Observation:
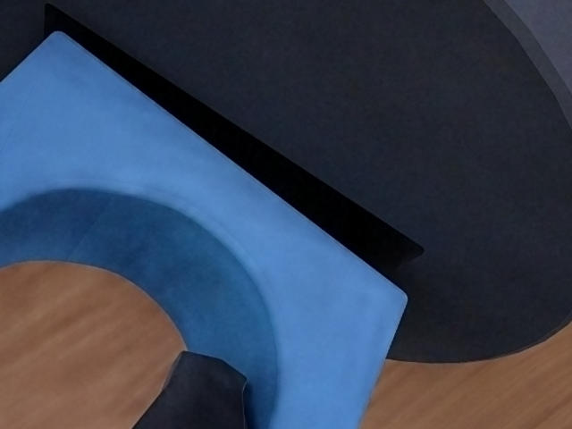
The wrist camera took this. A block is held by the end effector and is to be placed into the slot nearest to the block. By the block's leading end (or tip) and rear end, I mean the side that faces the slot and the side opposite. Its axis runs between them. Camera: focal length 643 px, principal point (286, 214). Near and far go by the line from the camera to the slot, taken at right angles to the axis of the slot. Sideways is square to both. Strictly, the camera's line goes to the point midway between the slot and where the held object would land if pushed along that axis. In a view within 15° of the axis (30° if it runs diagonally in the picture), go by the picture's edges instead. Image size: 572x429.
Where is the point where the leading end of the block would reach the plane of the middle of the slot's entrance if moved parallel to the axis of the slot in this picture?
(223, 178)

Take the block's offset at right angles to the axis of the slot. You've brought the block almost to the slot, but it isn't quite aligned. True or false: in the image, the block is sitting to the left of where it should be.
False

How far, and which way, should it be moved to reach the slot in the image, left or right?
1.7 mm left

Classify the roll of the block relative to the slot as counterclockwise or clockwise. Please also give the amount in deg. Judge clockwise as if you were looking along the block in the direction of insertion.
6° clockwise

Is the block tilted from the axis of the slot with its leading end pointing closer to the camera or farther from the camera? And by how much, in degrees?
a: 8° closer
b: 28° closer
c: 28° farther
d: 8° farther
d

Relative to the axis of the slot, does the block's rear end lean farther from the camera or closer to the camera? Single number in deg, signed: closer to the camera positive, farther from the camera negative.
+8

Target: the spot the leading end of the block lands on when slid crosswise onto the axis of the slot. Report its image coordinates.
(194, 201)

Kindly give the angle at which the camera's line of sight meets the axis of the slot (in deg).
62

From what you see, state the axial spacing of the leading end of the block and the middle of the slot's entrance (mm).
6.1

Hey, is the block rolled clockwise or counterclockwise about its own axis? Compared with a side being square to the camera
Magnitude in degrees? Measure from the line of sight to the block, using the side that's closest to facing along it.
4° clockwise

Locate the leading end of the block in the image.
(204, 207)

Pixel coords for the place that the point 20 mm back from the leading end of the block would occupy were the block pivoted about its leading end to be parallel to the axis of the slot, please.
(133, 312)

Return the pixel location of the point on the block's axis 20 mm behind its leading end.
(134, 305)
